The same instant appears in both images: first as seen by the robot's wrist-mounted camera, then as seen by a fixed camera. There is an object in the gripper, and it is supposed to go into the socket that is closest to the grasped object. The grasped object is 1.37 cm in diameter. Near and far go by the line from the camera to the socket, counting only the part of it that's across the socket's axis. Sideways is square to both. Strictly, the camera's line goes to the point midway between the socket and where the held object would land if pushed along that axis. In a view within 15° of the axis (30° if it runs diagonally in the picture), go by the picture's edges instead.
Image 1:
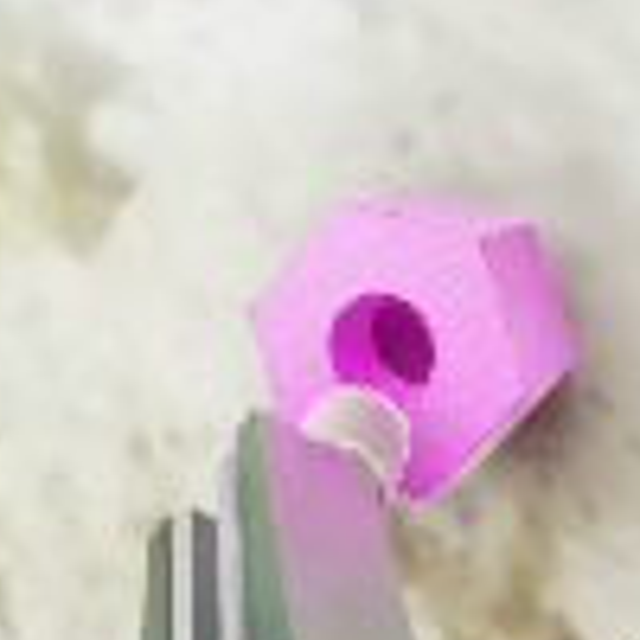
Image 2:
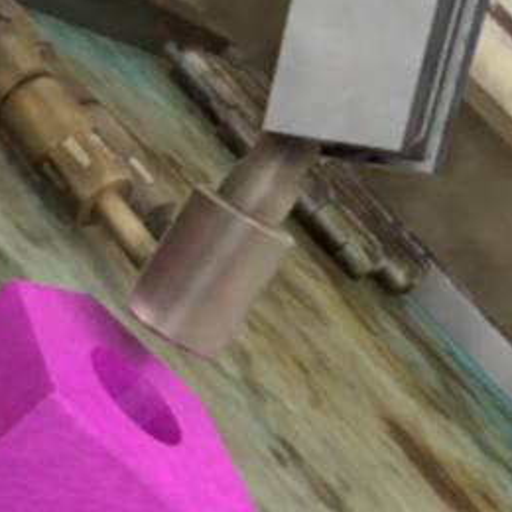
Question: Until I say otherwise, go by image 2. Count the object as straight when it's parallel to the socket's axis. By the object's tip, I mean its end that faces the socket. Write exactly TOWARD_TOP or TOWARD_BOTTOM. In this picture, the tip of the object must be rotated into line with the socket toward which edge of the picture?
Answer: TOWARD_TOP
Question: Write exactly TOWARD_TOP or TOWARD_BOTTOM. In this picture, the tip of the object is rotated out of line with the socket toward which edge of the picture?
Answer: TOWARD_BOTTOM
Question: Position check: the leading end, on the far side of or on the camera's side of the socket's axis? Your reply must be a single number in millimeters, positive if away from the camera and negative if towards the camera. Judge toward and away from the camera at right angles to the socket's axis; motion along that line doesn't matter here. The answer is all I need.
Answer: 9.8
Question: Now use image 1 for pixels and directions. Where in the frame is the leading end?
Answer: [356, 436]
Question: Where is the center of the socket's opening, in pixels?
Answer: [380, 349]
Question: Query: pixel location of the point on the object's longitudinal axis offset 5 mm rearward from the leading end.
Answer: [349, 452]
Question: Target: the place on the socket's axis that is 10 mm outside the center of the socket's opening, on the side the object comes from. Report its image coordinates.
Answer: [351, 363]
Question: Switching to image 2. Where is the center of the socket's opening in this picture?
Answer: [136, 395]
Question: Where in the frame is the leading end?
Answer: [169, 330]
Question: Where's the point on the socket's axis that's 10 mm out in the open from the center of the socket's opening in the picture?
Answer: [198, 340]
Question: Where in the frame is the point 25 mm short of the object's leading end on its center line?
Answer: [282, 154]
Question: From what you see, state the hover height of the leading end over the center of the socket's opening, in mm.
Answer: 5.7 mm
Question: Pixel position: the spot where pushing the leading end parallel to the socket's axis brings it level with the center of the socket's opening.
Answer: [136, 360]
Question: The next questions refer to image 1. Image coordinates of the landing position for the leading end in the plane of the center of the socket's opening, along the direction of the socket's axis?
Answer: [373, 427]
